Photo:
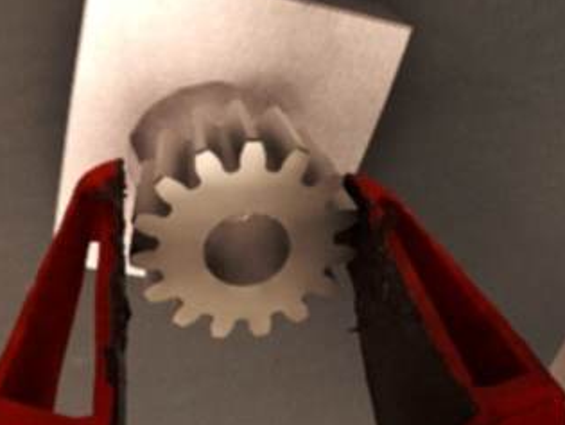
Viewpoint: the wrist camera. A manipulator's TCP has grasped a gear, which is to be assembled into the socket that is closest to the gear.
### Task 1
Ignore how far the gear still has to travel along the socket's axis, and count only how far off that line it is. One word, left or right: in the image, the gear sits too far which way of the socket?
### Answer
right

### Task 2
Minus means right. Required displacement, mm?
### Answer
3.5 mm

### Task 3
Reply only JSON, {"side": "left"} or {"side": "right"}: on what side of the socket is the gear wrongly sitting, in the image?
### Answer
{"side": "right"}

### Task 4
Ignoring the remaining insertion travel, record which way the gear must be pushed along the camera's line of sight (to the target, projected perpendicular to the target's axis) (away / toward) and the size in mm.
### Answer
Away, 4.5 mm

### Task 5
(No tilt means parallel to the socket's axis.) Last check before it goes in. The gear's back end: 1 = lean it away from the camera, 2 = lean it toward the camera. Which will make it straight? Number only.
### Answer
1

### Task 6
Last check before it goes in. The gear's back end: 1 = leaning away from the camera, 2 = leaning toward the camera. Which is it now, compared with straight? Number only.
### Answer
2
